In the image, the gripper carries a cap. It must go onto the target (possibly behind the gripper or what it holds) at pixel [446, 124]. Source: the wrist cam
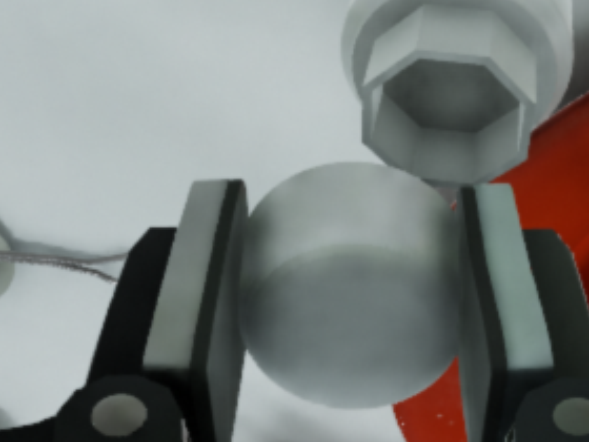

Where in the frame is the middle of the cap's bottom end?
(353, 262)
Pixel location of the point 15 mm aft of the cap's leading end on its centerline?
(352, 328)
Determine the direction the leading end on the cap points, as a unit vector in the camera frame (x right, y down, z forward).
[-0.03, -0.36, 0.93]
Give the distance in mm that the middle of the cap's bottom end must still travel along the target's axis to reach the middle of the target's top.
16.9 mm
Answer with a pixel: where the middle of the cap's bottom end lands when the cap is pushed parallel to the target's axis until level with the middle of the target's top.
(371, 183)
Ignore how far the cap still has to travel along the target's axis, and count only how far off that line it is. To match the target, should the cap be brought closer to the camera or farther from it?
Closer
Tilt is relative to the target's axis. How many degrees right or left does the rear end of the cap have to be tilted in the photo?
7.4° left.
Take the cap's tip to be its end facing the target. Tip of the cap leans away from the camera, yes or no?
Yes
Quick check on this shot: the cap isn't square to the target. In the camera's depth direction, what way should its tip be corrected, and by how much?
Toward the camera, 14.4°
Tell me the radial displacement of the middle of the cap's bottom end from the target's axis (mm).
16.9 mm
